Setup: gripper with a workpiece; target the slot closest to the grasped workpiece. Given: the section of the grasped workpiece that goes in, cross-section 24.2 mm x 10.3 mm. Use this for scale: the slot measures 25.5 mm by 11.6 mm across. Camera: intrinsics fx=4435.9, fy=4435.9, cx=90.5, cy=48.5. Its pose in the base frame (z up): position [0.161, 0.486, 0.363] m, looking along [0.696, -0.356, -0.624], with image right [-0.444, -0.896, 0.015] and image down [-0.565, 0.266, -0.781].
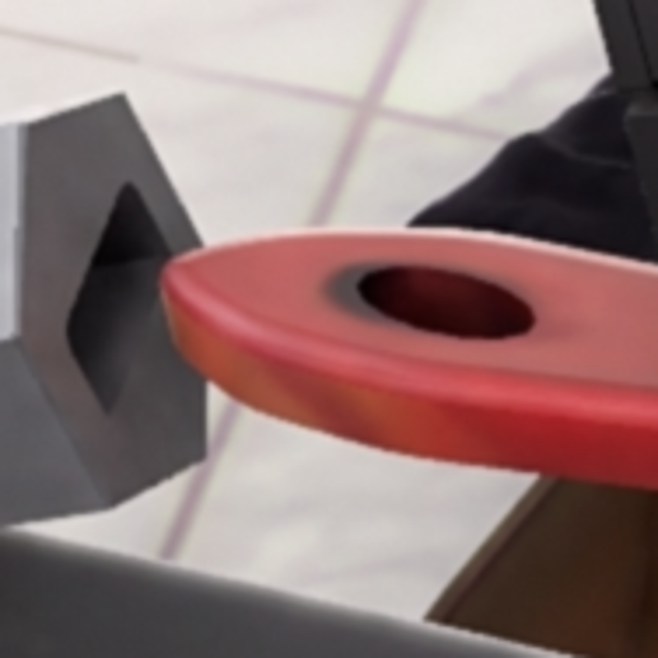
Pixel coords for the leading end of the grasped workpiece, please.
x=166, y=297

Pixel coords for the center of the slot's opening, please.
x=118, y=294

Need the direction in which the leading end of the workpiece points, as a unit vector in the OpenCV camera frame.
[-0.91, -0.12, 0.41]

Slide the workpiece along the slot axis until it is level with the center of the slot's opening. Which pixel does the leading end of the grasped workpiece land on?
x=115, y=306

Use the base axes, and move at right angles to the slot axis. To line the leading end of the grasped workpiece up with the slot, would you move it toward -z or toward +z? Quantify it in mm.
+z, 0.3 mm

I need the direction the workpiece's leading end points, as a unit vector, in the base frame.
[0.75, 0.64, -0.17]

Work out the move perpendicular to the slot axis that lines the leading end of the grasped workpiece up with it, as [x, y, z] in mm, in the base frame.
[1.3, -1.0, 0.3]

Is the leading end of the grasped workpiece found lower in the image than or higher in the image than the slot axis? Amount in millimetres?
lower, 1.2 mm

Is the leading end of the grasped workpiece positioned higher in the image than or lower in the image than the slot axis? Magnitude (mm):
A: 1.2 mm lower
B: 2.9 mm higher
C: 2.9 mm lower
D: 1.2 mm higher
A

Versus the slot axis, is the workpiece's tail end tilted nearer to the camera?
no

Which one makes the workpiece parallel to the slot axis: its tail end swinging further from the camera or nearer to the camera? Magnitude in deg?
nearer, 3 degrees

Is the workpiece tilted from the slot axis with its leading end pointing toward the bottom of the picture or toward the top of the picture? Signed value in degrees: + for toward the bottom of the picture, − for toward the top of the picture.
-17

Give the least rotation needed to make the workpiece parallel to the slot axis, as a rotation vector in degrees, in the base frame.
[-9, 13, 7]
